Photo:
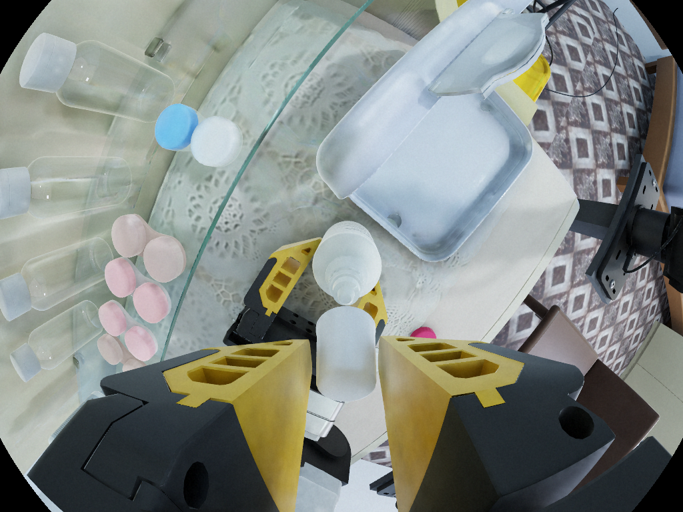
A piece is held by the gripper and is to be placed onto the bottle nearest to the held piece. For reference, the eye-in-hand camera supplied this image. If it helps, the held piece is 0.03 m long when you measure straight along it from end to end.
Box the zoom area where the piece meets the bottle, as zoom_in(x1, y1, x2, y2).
zoom_in(280, 260, 420, 400)
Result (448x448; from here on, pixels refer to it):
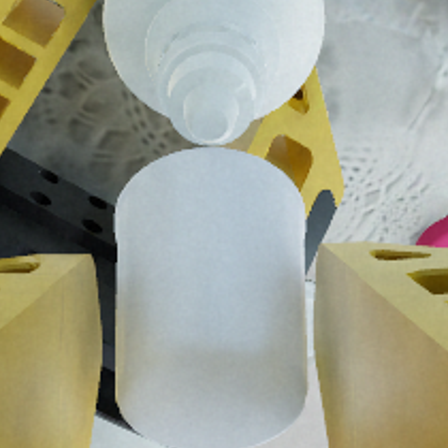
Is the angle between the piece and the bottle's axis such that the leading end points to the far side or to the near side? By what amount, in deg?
Near side, 11°
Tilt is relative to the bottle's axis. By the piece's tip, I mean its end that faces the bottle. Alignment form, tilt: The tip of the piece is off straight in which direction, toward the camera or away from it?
The tip is off straight by 11° toward the camera.
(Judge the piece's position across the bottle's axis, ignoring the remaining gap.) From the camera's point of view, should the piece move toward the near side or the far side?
Toward the near side.
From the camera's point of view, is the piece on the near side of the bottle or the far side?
The far side.
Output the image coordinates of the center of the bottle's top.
(210, 124)
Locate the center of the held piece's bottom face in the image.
(210, 221)
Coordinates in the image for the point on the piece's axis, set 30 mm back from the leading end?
(211, 405)
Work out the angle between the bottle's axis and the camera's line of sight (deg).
24°
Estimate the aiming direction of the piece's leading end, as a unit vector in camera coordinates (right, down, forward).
[0.01, -0.43, 0.90]
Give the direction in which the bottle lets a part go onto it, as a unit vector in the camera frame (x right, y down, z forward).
[0.02, -0.25, 0.97]
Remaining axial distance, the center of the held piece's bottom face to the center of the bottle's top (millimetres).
14.3 mm
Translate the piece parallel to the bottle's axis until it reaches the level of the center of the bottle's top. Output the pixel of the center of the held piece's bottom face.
(210, 171)
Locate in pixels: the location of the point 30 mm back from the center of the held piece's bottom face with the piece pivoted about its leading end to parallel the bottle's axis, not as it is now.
(209, 369)
